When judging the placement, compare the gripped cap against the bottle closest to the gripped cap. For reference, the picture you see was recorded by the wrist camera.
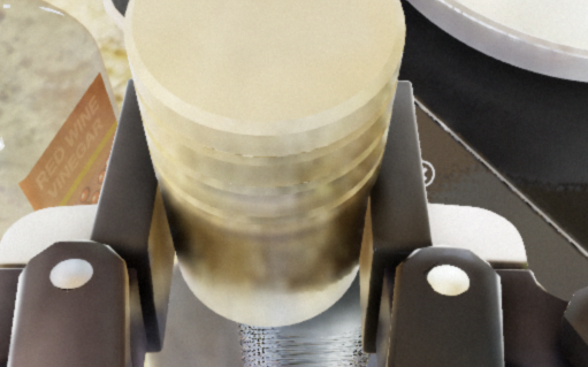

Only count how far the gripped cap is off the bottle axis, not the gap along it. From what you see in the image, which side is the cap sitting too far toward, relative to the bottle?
The left

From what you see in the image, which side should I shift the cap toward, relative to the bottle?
The right

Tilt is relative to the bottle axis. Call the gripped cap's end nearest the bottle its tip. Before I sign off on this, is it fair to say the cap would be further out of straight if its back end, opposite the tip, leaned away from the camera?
Yes

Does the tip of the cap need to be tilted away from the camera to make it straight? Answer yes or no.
yes

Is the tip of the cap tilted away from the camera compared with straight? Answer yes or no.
no
